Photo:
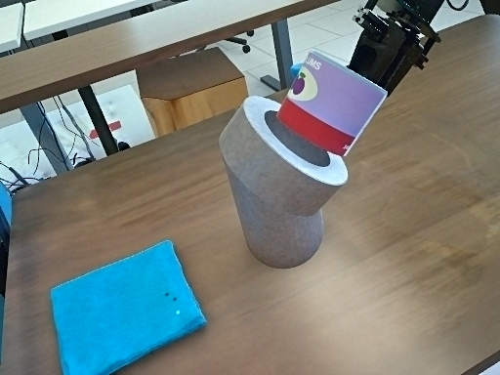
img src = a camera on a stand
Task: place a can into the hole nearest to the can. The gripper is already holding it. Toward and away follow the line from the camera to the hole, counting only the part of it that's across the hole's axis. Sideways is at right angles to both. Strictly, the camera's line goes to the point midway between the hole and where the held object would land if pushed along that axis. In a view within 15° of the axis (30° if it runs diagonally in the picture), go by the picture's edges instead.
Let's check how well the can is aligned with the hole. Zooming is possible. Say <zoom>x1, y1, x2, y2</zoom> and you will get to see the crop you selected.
<zoom>250, 0, 440, 190</zoom>
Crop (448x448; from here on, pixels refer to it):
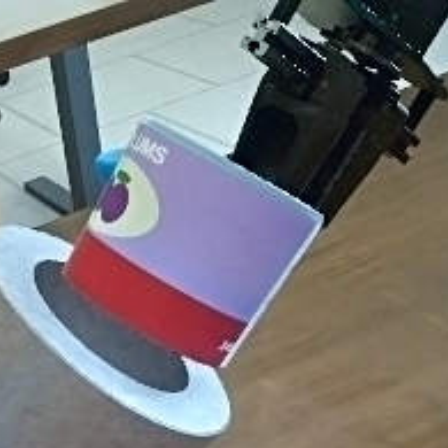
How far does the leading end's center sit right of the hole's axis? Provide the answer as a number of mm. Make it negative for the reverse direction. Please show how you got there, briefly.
Leading end at [143, 318], hole at [112, 324]
Gap along the axis ≈ 8.3 mm
Pushed straight in, it lands at [128, 336]
Its miss has a component of 19.5 px right
Scale that way ≈ 2.94 px/mm
Offset = 19.5 / 2.94 = 6.6 mm
Answer: 6.6
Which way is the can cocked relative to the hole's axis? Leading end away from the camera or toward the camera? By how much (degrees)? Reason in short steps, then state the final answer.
If it were straight, the can would be seen about 72° from end-on
It's seen about 81° from end-on
Its tail end leans 81 - 72 = 9° away from the camera, so its leading end points toward the camera
Answer: Toward, 9 degrees
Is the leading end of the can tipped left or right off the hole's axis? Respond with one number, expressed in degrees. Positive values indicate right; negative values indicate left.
9
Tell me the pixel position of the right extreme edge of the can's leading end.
[225, 366]
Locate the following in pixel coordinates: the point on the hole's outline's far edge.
[132, 302]
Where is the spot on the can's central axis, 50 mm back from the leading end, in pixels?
[224, 183]
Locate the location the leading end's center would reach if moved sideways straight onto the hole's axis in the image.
[127, 305]
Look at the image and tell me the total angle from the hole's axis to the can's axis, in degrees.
13 degrees
